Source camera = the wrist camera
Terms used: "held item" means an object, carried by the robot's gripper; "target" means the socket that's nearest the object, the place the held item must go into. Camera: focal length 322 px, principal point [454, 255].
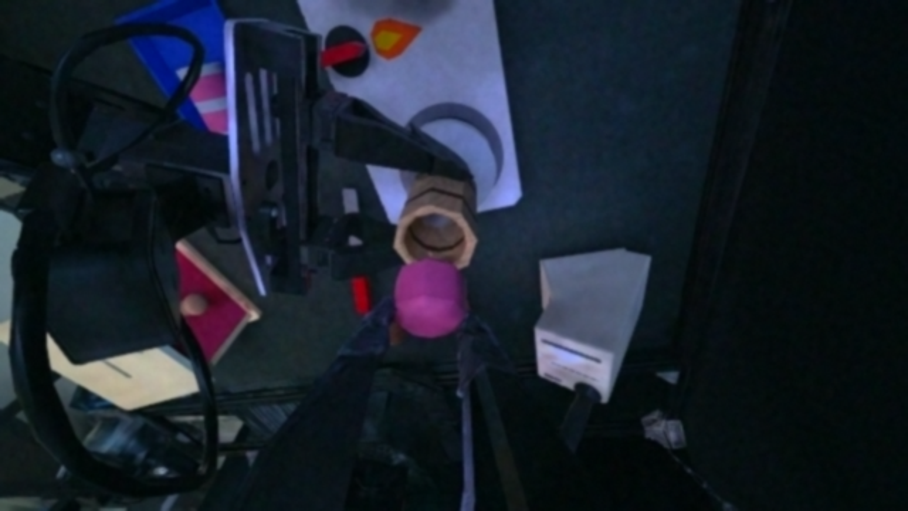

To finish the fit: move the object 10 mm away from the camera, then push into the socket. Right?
No. Swing the object's back end 5.2 degrees left and 15.2 degrees toward the camera, pivoting on its leading end. Then make that move, and guide it straight in.
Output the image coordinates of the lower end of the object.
[431, 272]
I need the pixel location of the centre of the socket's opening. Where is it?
[435, 243]
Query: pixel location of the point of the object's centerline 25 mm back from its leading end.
[428, 326]
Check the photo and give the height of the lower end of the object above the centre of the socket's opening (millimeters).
36 mm
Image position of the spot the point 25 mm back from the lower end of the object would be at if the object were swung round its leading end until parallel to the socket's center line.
[424, 315]
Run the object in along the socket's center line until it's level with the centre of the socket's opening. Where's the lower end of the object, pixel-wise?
[439, 228]
